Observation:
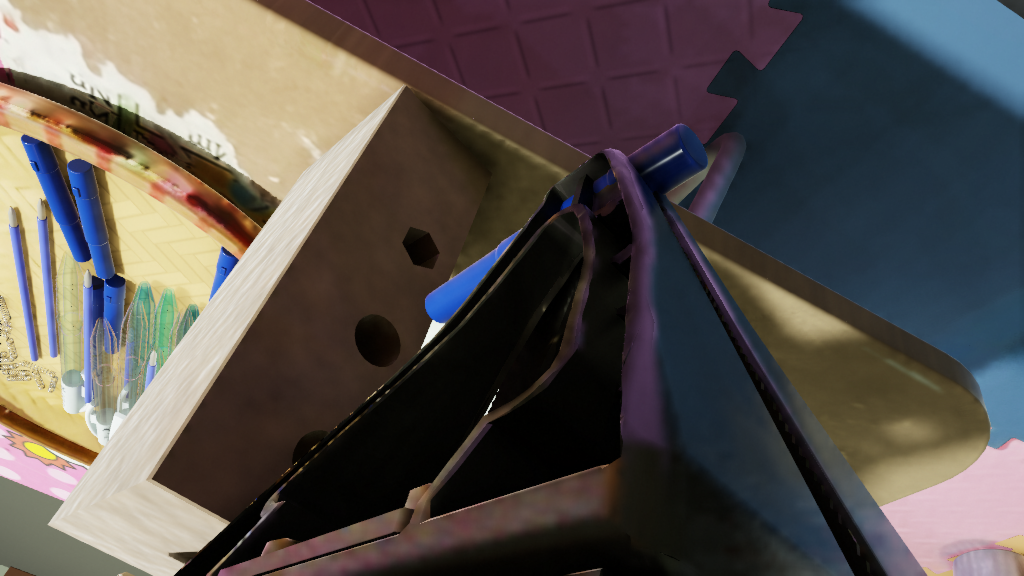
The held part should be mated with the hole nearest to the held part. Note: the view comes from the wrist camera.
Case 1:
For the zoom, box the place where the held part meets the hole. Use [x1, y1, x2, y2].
[330, 220, 570, 460]
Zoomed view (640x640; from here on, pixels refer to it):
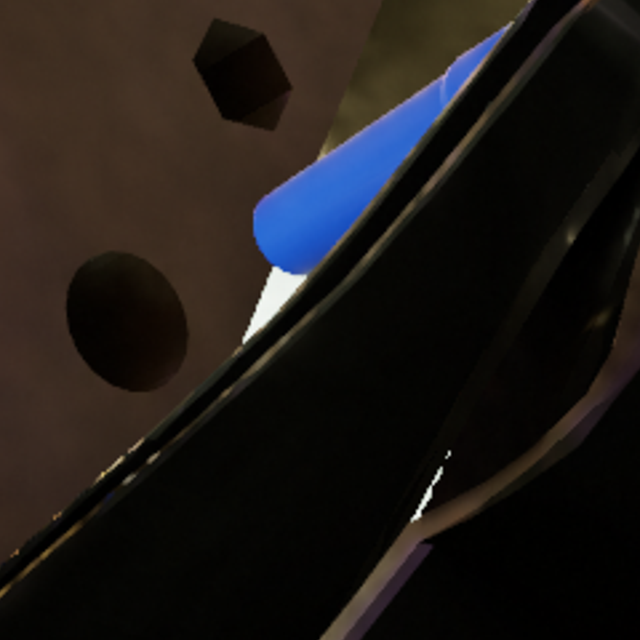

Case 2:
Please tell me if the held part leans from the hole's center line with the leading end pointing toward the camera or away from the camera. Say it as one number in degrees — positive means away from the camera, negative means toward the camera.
0

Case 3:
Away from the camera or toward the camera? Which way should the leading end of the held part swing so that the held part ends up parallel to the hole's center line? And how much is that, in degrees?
0°

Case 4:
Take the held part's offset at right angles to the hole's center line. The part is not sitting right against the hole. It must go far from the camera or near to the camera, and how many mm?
Far from the camera, by 1.6 mm.

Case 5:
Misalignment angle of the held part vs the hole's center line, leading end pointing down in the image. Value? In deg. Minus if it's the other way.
+4

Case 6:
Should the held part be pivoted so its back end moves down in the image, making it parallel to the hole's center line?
yes
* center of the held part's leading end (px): (286, 236)
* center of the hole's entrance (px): (128, 321)
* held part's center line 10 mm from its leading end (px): (378, 178)
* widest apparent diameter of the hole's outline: 147 px
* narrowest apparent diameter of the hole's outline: 113 px
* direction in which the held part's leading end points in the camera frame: [-0.68, 0.41, 0.61]
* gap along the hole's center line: 20.9 mm
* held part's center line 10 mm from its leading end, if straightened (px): (383, 187)
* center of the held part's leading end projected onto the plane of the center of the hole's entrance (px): (112, 325)
